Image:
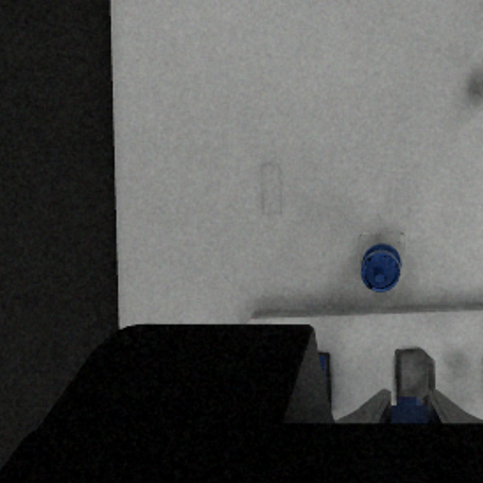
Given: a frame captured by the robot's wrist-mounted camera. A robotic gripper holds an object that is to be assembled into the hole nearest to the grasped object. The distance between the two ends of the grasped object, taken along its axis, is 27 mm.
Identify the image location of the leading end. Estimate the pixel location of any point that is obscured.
(410, 423)
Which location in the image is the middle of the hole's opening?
(415, 379)
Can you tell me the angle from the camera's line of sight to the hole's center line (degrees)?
24°
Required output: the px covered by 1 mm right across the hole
2.7
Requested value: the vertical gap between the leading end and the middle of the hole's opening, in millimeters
30.9 mm
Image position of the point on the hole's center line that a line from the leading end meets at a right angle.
(418, 423)
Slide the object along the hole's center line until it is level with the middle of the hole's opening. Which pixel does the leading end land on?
(408, 379)
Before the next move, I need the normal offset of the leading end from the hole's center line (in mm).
2.7 mm
